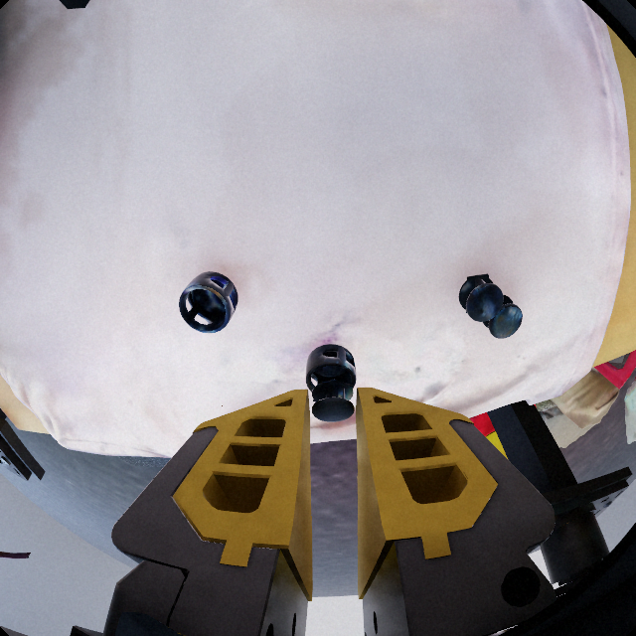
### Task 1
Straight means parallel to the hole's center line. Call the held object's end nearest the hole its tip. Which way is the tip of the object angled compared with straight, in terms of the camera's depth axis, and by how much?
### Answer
Toward the camera, 11.5°
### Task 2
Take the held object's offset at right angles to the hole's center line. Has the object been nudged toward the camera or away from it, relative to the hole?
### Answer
Away from it
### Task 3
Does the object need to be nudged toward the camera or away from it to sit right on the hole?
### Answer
Toward it
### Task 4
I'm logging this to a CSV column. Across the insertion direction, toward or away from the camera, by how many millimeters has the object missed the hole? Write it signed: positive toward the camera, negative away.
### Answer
-2.6
